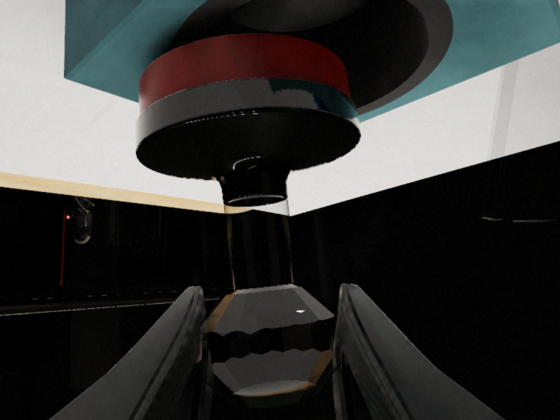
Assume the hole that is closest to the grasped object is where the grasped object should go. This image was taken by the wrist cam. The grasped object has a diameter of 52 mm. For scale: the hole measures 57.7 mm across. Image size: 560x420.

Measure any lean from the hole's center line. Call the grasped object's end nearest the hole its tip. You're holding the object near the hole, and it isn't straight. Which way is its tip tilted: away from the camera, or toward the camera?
toward
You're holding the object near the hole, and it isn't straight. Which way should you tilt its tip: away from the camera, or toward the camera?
away
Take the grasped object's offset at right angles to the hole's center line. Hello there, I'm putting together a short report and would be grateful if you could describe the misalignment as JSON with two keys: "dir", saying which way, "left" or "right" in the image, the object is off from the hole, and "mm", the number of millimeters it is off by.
{"dir": "left", "mm": 16}
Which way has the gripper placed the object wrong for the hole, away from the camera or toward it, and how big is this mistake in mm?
Toward the camera, 2 mm.
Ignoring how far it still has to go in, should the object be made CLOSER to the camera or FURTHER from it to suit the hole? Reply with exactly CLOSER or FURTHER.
FURTHER
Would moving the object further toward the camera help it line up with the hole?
No
